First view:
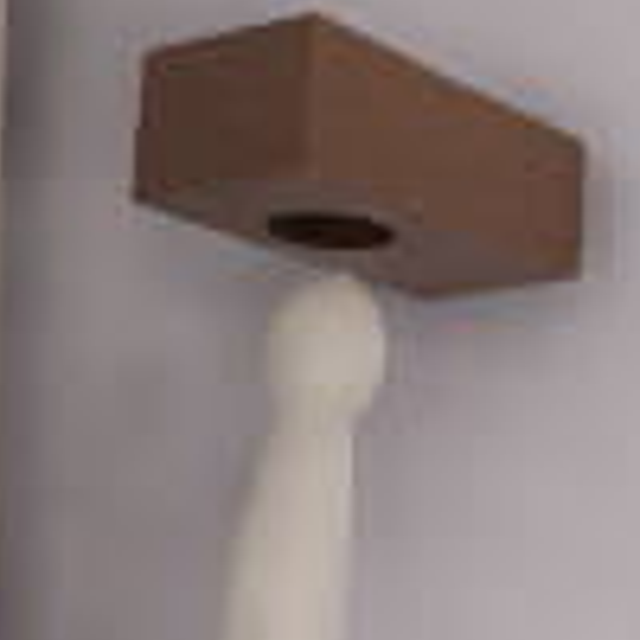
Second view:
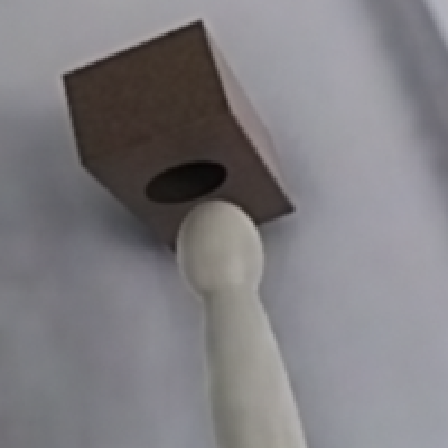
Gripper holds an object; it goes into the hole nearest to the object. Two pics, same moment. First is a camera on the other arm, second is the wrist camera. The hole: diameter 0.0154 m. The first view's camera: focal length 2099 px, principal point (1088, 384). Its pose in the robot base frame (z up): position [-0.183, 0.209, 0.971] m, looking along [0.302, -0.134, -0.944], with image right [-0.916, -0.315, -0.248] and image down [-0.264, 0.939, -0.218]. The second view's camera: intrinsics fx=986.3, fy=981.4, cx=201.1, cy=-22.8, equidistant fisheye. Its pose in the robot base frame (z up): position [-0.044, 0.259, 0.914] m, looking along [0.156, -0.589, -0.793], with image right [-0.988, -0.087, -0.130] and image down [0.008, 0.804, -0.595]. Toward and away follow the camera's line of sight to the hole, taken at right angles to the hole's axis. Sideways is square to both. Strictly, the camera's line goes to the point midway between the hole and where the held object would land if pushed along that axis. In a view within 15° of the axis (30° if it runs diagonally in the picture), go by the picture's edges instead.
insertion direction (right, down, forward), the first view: [-0.01, -0.97, 0.23]
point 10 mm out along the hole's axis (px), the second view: (200, 231)

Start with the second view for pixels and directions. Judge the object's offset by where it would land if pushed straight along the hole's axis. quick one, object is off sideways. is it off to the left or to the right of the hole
to the right

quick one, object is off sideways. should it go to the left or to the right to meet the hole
to the left

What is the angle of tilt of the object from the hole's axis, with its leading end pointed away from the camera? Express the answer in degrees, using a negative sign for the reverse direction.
1
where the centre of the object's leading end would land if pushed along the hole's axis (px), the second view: (200, 171)
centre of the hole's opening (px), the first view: (330, 231)
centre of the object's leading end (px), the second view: (209, 203)
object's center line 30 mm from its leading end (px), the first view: (296, 518)

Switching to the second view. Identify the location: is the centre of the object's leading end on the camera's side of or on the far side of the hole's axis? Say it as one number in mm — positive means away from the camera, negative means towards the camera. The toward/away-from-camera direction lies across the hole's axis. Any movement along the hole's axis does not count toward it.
-3

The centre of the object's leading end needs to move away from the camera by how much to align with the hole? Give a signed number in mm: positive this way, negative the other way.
3
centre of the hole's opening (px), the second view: (186, 183)
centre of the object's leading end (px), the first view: (333, 274)
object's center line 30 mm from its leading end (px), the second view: (243, 364)
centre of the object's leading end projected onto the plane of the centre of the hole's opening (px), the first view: (337, 222)
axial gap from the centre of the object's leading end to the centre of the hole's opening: 7 mm
